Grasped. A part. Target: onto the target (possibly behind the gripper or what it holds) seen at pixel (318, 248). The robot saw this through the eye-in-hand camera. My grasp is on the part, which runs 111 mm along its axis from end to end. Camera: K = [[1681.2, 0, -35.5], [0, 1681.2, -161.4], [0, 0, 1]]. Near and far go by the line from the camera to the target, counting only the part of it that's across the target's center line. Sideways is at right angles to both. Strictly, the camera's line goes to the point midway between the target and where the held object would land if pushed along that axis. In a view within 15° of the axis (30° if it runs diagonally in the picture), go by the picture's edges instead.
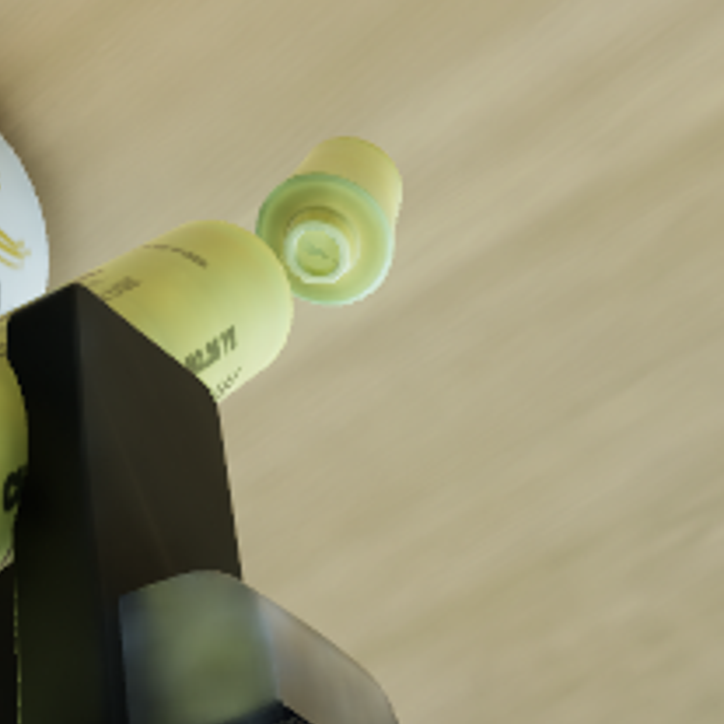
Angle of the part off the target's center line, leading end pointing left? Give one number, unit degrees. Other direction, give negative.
-9

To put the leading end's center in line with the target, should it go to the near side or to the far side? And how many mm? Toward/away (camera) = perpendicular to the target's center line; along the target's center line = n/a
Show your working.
Leading end at (219, 297), target at (318, 248)
Gap along the axis ≈ 34.0 mm
Pushed straight on, it lands at (275, 205)
Its miss has a component of 14.9 px to the near side
Scale that way ≈ 6.95 px/mm
Offset = 14.9 / 6.95 = 2.1 mm
Answer: far side, 2.1 mm

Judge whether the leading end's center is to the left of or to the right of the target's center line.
left

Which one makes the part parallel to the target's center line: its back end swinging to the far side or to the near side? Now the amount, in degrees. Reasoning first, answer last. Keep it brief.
Leading end at (219, 297)
50 mm back along its center line: (49, 401)
If it were straight, that would be at (93, 501)
The difference has a component of 54.1 px to the near side
At about 9.95 px/mm, that's 54.1 / 9.95 = 5.4 mm
Its back end leans asin(5.4 / 50) = 6° that way, so its leading end points to the far side
Answer: far side, 6°
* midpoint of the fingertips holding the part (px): (18, 398)
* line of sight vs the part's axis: 21°
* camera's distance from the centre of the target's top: 23.7 cm
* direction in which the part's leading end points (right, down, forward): [0.44, 0.06, 0.90]
